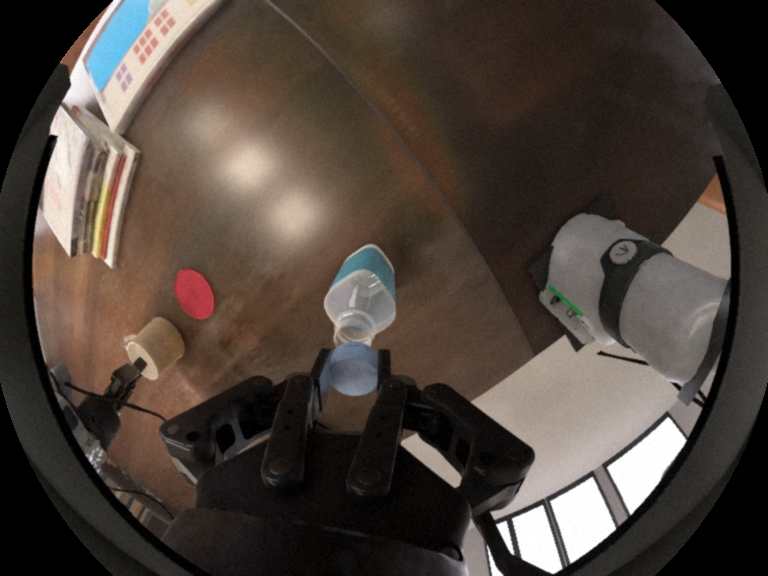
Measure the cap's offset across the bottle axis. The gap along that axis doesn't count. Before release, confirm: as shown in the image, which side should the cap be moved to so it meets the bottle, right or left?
Left
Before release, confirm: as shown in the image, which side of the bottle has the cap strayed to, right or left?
Right
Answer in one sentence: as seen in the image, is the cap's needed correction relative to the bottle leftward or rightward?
Its needed correction is leftward.
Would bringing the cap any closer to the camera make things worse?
Yes
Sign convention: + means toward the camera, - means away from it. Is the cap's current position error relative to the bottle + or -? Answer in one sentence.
The error is +.
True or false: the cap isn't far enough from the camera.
True
